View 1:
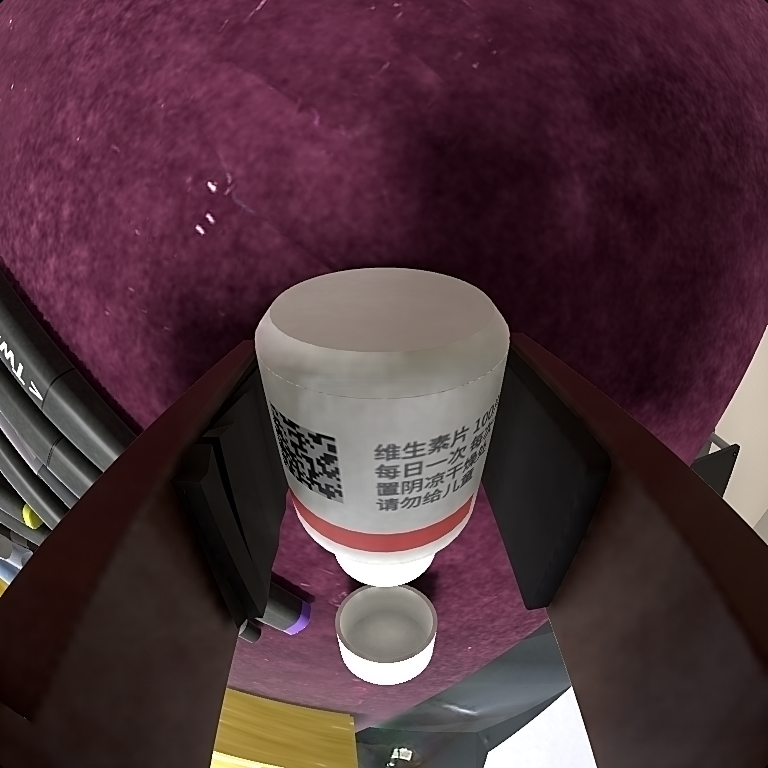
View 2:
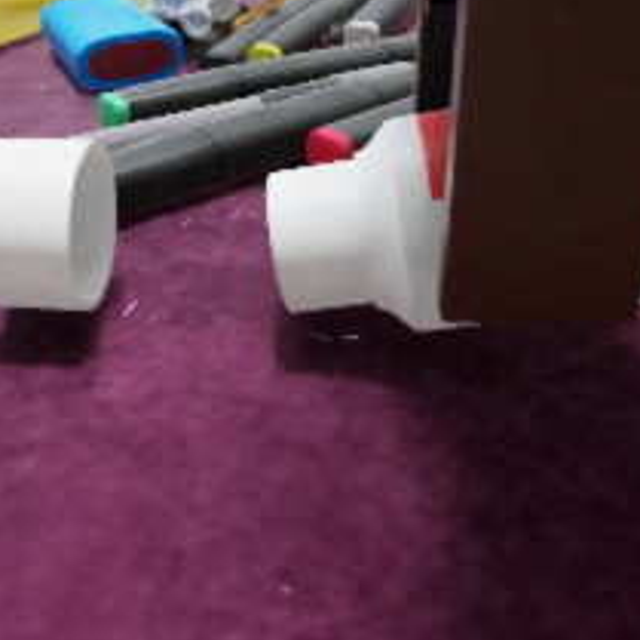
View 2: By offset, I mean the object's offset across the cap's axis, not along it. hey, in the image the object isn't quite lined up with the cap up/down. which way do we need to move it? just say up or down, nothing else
up
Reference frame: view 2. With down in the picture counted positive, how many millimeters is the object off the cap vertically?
1.5 mm
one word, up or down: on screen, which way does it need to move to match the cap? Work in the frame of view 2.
up
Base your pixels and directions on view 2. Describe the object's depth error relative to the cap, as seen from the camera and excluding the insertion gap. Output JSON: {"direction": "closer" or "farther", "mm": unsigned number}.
{"direction": "farther", "mm": 0.7}
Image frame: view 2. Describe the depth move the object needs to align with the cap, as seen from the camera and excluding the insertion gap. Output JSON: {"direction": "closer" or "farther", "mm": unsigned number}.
{"direction": "closer", "mm": 0.7}
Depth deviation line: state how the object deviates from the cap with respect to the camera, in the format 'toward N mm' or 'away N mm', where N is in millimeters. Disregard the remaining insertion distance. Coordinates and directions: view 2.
away 0.7 mm
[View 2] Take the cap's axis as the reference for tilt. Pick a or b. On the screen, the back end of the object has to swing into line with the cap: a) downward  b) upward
a
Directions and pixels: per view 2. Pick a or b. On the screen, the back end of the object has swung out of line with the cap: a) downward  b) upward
b
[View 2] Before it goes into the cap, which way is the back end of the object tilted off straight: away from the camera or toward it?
The back end is tilted 6° toward the camera.
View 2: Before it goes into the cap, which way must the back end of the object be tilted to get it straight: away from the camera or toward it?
The back end must be tilted 6° away from the camera.
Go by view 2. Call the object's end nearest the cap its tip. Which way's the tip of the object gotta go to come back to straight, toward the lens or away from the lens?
Toward
